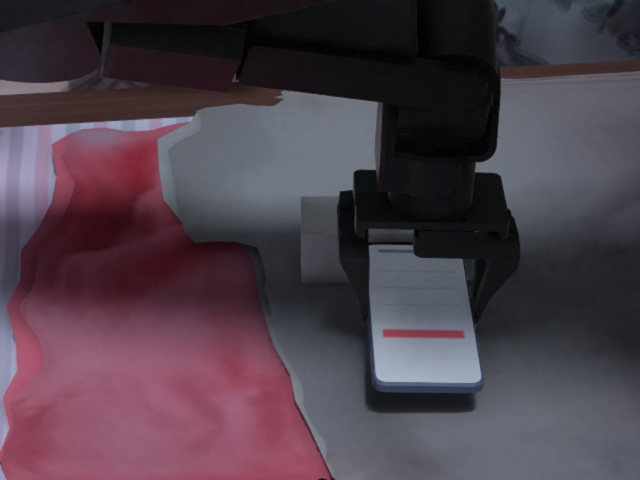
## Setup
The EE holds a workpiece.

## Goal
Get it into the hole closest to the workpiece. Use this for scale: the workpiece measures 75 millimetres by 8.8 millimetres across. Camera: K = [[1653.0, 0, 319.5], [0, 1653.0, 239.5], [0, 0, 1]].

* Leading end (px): (412, 248)
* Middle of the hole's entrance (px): (410, 247)
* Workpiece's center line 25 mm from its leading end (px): (414, 268)
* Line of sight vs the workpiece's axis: 36 degrees
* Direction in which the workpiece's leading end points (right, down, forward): [-0.02, -0.57, 0.82]
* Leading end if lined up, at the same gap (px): (410, 251)
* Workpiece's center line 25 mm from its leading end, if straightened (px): (414, 267)
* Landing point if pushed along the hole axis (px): (411, 244)

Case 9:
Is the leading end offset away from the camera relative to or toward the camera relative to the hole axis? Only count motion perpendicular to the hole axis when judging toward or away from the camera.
Toward

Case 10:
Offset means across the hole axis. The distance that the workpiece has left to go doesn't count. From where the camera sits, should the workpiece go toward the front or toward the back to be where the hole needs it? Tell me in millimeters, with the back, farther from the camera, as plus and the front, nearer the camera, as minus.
+2.7 mm

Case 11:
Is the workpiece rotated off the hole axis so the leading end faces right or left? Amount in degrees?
0 degrees

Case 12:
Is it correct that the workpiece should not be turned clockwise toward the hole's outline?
Yes

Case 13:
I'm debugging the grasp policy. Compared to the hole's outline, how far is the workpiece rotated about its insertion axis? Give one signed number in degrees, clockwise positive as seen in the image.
2°

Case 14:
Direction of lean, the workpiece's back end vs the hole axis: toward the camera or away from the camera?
Away

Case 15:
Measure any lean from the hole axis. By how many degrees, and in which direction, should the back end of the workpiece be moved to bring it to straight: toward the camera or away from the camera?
2°, toward the camera

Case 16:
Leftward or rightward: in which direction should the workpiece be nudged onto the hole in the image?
Leftward

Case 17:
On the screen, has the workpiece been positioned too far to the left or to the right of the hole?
It has been positioned too far to the right.
